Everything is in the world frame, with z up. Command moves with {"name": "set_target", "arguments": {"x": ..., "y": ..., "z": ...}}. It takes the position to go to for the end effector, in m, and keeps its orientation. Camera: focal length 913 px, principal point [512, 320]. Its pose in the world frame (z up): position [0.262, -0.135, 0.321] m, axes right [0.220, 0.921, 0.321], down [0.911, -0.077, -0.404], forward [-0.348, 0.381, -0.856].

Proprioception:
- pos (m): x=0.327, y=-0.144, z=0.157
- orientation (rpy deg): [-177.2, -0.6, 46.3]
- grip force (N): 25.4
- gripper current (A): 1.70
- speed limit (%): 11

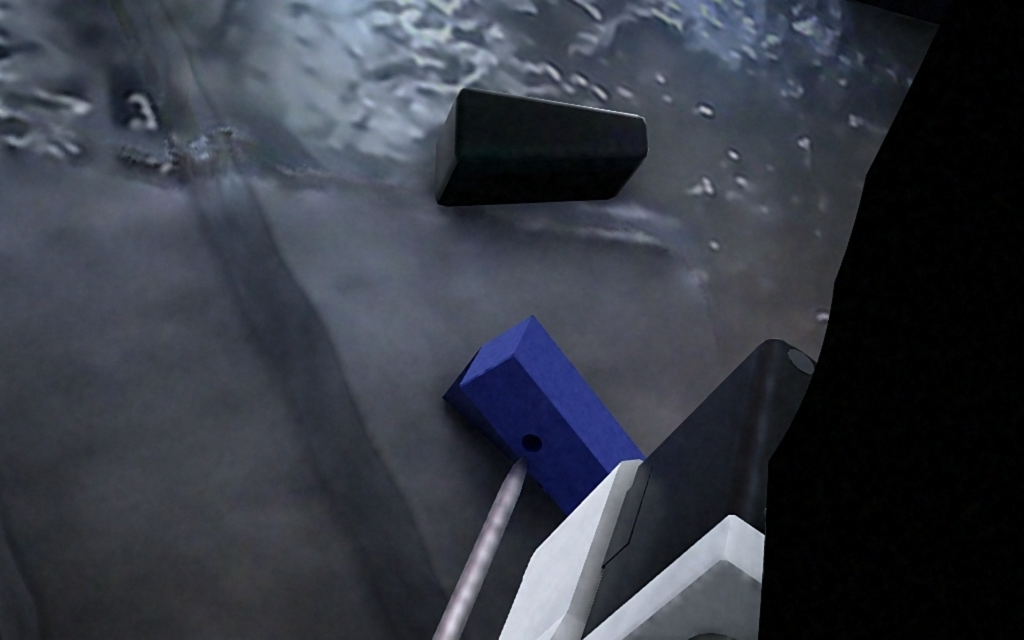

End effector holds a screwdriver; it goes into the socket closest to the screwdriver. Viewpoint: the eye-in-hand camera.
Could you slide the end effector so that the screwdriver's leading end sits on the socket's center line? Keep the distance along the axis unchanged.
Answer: {"name": "set_target", "arguments": {"x": 0.328, "y": -0.144, "z": 0.156}}
